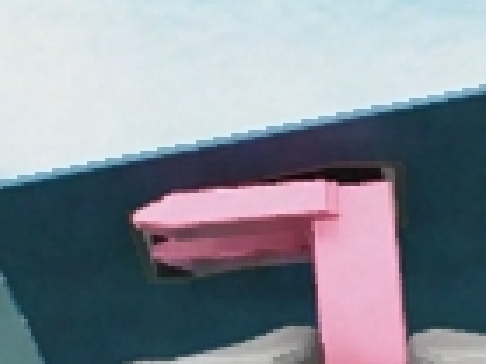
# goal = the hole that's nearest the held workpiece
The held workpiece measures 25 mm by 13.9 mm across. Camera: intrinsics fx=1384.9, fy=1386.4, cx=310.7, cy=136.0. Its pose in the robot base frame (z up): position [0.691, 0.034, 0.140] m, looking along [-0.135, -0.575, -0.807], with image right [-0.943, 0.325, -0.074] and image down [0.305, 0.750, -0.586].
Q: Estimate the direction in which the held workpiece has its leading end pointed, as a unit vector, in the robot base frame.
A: [-0.27, -0.94, 0.21]
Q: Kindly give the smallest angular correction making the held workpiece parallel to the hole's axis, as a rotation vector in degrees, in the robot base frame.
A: [12, -2, 8]
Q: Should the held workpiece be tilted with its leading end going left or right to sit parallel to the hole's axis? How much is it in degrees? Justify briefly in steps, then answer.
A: Leading end at (267, 211)
10 mm back along its center line: (272, 306)
If it were straight, that would be at (285, 296)
The difference has a component of 14.6 px left
At about 10.35 px/mm, that's 14.6 / 10.35 = 1.4 mm
Its back end leans asin(1.4 / 10) = 8° that way, so its leading end points right
Final answer: Left, 8 degrees
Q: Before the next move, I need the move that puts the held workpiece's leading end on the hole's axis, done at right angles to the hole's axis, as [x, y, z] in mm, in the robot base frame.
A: [-0.4, 0.1, -8.5]
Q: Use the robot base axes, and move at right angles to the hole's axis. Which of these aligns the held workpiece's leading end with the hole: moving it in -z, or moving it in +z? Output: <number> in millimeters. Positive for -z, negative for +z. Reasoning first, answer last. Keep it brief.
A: Move right ≈ 0.2 mm, along [-0.99, 0.14, 0.01]
Move away from the camera ≈ 8.5 mm, along [-0.01, 0.00, -1.00]
z: 0.2 × 0.01 + 8.5 × -1.0 = -8.5 mm
Final answer: 8.5
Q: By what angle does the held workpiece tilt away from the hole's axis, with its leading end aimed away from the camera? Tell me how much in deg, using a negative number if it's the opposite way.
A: -12
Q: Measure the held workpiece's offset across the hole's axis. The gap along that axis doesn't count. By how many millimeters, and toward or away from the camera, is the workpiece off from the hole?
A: 8.5 mm toward the camera.
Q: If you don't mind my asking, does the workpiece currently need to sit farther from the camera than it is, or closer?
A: farther
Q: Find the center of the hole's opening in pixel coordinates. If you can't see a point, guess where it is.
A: (272, 222)
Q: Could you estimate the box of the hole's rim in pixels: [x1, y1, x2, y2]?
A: [140, 167, 396, 277]
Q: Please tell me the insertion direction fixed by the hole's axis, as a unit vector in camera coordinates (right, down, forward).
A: [-0.19, -0.79, 0.59]
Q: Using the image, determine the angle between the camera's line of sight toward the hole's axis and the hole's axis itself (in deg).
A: 57 degrees
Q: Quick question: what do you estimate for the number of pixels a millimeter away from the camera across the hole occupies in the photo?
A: 5.1
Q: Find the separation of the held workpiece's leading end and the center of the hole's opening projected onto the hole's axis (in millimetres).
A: 4.1 mm
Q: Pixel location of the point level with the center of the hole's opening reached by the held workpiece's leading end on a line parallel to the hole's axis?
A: (260, 177)
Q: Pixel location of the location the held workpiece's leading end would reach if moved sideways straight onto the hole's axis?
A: (278, 254)
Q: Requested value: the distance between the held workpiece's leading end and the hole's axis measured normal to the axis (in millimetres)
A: 8.5 mm
